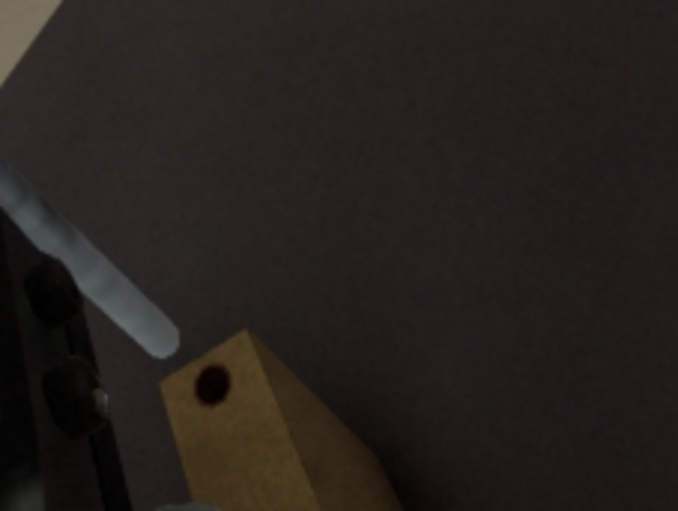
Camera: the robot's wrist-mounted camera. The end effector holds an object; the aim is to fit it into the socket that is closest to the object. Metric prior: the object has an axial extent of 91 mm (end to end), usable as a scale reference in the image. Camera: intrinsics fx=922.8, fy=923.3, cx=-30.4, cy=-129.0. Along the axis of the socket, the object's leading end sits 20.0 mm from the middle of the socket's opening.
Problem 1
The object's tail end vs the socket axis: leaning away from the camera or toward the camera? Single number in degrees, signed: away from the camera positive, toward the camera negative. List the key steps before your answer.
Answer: If it were straight, the object would be seen about 44° from end-on
It's seen about 33° from end-on
Its tail end leans 44 - 33 = 11° toward the camera, so its leading end points away from the camera
Final answer: -11

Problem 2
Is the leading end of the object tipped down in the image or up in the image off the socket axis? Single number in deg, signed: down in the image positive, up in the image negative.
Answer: 0

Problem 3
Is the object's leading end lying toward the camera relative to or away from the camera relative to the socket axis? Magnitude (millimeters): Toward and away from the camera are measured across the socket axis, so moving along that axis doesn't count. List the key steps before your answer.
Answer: Leading end at (164, 340), socket at (212, 385)
Gap along the axis ≈ 20.0 mm
Pushed straight in, it lands at (227, 400)
Its miss has a component of 21.1 px toward the camera
Scale that way ≈ 4.78 px/mm
Offset = 21.1 / 4.78 = 4.4 mm
Final answer: toward, 4.4 mm
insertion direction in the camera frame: [0.64, 0.70, 0.33]
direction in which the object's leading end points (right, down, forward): [0.55, 0.67, 0.50]
